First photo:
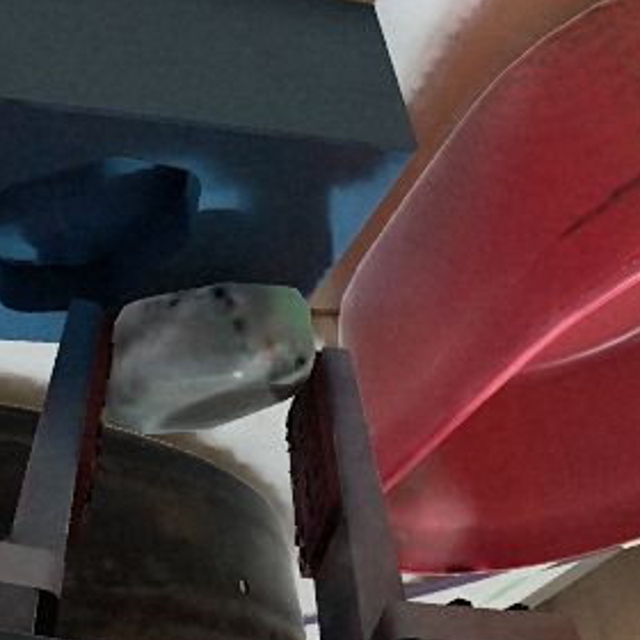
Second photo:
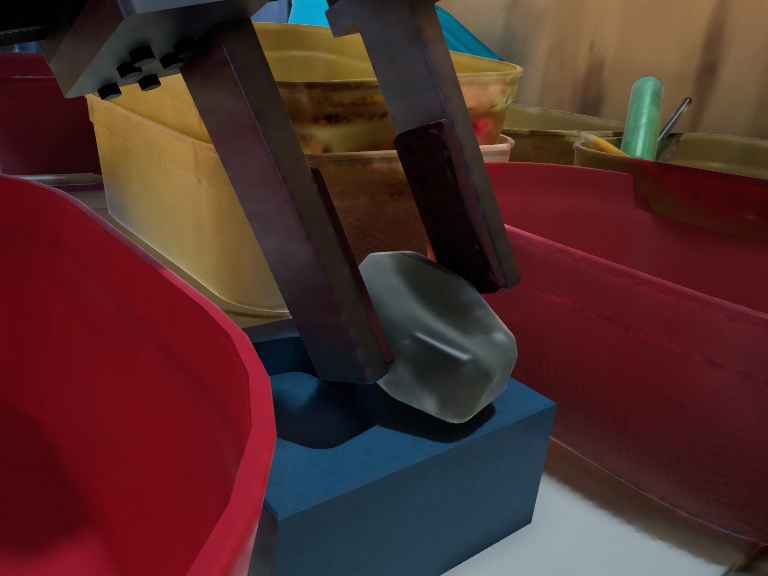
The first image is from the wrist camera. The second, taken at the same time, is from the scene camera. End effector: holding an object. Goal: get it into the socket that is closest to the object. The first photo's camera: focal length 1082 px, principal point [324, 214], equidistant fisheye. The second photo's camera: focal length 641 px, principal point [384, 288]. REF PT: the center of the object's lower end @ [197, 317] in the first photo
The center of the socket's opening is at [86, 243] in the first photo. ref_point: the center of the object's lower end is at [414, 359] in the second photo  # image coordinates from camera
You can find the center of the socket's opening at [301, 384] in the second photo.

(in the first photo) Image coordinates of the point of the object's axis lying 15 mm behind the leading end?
[205, 399]
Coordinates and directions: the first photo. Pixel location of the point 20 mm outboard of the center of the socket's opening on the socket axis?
[95, 349]
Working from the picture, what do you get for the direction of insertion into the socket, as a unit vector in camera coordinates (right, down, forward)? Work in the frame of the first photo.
[-0.19, -0.81, 0.56]
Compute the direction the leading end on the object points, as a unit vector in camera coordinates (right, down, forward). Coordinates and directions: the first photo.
[-0.13, -0.91, 0.39]
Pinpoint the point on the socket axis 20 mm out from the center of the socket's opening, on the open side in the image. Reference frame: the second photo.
[306, 300]
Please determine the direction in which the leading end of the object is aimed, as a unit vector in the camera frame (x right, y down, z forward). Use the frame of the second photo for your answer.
[-0.24, 0.85, 0.47]
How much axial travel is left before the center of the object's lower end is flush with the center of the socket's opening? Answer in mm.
6.1 mm
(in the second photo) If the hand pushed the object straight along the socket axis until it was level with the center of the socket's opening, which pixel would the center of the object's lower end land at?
[411, 382]
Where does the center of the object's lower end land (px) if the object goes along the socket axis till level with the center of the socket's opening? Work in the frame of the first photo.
[193, 288]
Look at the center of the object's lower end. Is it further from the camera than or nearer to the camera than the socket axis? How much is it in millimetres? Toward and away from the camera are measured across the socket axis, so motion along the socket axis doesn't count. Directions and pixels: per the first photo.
Further, 18.1 mm
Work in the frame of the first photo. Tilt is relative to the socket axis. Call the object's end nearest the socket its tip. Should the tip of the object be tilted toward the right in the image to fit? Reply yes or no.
no
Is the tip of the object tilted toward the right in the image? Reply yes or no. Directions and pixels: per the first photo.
yes
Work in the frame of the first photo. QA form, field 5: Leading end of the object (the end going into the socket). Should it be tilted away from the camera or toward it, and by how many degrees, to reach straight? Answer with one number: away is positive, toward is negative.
12°
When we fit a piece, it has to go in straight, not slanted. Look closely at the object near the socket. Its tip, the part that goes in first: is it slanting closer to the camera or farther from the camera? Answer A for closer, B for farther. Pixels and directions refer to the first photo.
A
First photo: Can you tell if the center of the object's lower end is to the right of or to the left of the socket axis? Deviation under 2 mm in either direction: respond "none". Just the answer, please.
Right
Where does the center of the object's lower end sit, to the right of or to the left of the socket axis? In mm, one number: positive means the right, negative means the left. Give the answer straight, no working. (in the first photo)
+17.6
